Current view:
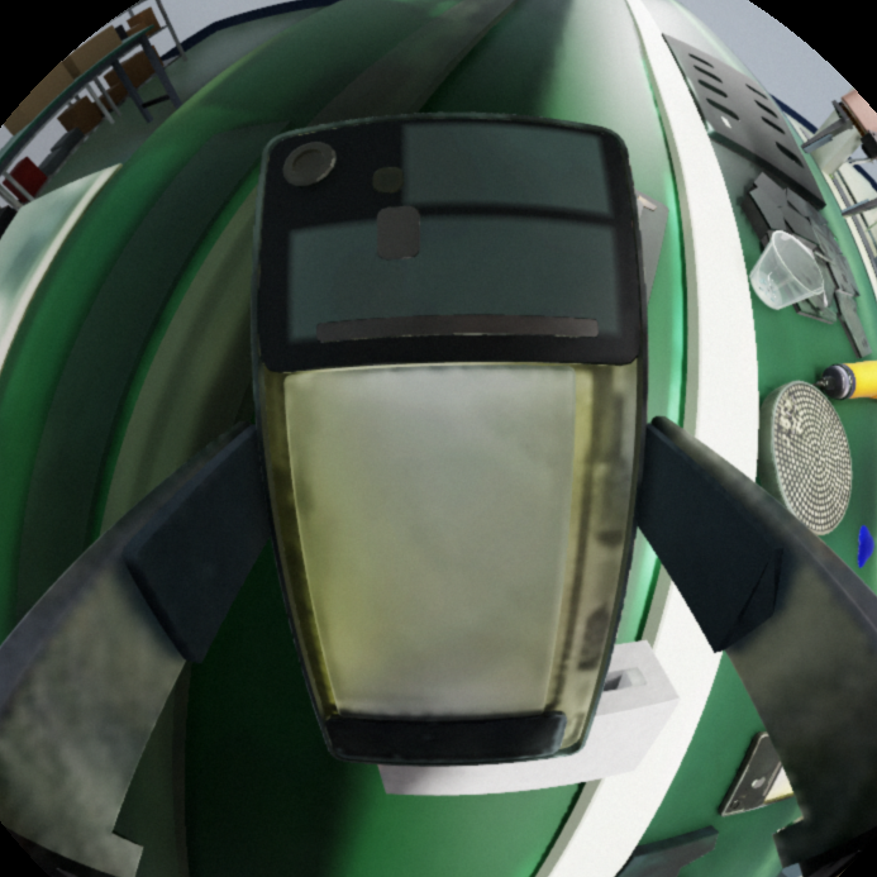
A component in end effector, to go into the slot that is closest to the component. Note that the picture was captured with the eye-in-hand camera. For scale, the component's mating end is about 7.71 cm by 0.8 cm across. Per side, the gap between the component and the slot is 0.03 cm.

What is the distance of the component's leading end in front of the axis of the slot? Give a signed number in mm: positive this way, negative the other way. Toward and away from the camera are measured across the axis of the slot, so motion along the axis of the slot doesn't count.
35

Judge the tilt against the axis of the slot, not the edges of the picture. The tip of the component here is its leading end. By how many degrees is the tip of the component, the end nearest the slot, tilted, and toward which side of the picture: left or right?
3° to the right

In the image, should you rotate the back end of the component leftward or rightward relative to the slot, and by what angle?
Rightward, 3°

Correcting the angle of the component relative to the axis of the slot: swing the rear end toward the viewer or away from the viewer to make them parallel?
Toward

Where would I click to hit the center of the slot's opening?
(534, 691)

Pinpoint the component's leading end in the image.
(457, 757)

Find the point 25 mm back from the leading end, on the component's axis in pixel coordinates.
(457, 706)

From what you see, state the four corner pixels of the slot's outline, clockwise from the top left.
(428, 686), (625, 670), (633, 686), (427, 705)

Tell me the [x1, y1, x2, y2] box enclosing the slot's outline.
[427, 670, 633, 705]

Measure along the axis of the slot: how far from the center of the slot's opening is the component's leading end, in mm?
4 mm

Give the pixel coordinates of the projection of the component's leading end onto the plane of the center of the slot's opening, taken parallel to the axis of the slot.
(457, 762)
